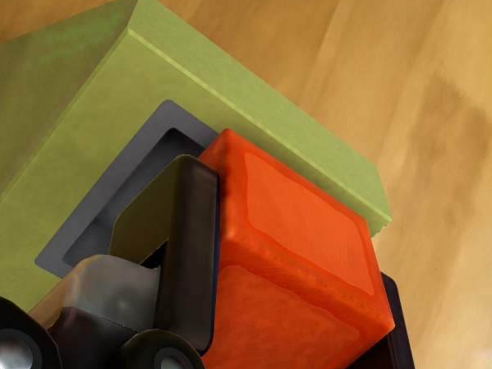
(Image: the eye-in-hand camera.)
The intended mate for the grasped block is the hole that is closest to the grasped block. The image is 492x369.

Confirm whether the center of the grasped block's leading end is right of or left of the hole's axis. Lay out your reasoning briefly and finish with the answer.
Leading end at x=240, y=233, hole at x=193, y=246
Gap along the axis ≈ 7.7 mm
Pushed straight in, it lands at x=240, y=211
Its miss has a component of 45.0 px right
Scale that way ≈ 4.71 px/mm
Offset = 45.0 / 4.71 = 9.6 mm
Answer: Right
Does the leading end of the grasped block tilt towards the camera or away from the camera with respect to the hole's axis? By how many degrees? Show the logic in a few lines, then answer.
If it were straight, the grasped block would be seen about 36° from end-on
It's seen about 43° from end-on
Its tail end leans 43 - 36 = 7° away from the camera, so its leading end points towards the camera
Answer: 7° towards
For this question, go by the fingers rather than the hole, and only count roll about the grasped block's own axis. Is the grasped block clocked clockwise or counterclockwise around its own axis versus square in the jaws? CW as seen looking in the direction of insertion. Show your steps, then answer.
Across its leading end, its midline runs from x=164, y=191 to x=307, y=270
Square in the fingers, that would run from x=165, y=189 to x=306, y=271
So it's rolled about 2° counterclockwise
Answer: Counterclockwise
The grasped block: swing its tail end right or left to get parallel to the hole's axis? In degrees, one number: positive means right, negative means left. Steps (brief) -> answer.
Leading end at x=240, y=233
20 mm back along its center line: x=246, y=309
If it were straight, that would be at x=239, y=300
The difference has a component of 7.6 px right
At about 5.62 px/mm, that's 7.6 / 5.62 = 1.4 mm
Its tail end leans asin(1.4 / 20) = 4° that way, so its leading end points left
Answer: -4
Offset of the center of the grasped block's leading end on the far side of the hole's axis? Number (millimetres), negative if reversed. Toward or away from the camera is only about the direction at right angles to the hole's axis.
-9.6
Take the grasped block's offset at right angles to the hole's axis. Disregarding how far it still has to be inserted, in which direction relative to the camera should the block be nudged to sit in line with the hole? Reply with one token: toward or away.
away
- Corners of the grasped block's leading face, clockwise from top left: x=226, y=124, x=369, y=216, x=251, y=319, x=109, y=250
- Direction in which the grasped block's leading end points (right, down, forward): [-0.11, -0.63, 0.77]
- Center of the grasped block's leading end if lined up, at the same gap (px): x=191, y=268
